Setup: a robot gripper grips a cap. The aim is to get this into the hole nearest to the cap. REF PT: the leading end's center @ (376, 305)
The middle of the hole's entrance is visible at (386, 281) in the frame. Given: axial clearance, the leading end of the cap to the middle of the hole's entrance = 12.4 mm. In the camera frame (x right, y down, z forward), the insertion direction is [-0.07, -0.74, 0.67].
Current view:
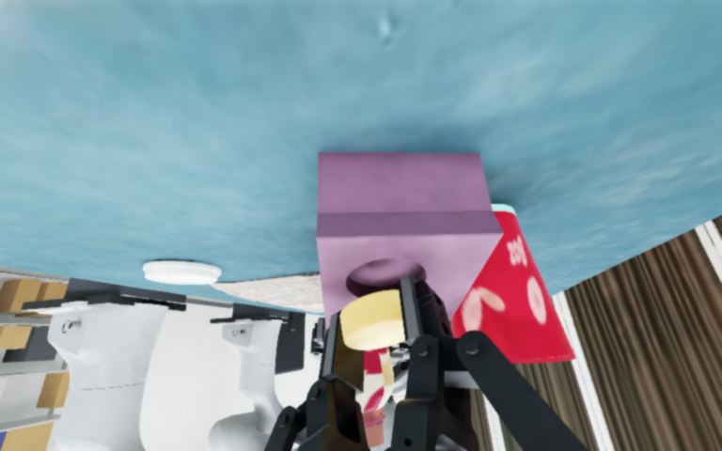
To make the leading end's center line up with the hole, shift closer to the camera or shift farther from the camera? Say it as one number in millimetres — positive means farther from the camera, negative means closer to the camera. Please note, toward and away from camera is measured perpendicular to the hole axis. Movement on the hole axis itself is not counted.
-2.4

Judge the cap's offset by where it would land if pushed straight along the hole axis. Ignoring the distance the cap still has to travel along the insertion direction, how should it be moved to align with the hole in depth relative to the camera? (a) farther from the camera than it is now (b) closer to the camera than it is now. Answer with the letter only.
b

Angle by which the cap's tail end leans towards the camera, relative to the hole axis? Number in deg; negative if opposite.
-3.9

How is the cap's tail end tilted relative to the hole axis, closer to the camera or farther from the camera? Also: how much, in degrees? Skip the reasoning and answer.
3.9° farther
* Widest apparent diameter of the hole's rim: 82 px
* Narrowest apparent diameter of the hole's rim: 42 px
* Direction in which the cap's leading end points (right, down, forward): [-0.20, -0.76, 0.62]
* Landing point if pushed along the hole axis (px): (374, 285)
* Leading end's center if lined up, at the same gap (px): (389, 302)
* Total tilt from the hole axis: 8.5°
